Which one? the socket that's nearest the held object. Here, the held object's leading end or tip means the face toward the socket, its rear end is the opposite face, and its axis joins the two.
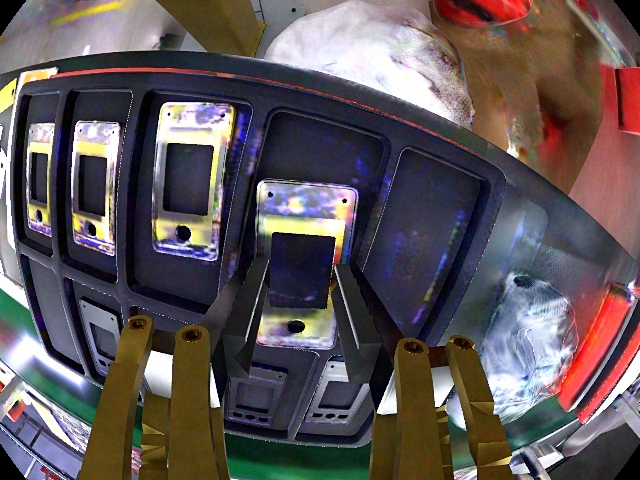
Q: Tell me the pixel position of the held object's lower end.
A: (300, 272)
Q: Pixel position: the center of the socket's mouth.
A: (301, 239)
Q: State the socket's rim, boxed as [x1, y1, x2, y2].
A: [225, 102, 395, 342]
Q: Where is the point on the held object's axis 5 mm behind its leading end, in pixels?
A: (300, 276)
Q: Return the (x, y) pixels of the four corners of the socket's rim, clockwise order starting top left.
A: (269, 102), (395, 139), (327, 342), (225, 321)
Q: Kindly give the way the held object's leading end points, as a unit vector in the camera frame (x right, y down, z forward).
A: [-0.06, -0.30, 0.95]
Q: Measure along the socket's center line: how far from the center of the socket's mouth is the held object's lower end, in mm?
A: 18.5 mm
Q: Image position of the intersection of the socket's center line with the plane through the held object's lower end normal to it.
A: (301, 249)
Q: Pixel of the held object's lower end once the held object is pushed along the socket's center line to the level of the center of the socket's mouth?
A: (300, 260)
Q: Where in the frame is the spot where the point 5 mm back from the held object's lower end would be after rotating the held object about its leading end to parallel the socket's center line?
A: (300, 276)
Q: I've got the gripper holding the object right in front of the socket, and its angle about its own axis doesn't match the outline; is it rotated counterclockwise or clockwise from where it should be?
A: It's rotated 9° counterclockwise from where it should be.
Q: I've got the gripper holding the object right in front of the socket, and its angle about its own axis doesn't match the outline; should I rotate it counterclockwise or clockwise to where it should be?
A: Rotate it 9° clockwise.
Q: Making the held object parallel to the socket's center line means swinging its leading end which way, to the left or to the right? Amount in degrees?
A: 0 degrees
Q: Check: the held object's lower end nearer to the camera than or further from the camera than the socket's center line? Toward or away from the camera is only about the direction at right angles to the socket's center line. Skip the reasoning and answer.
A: further
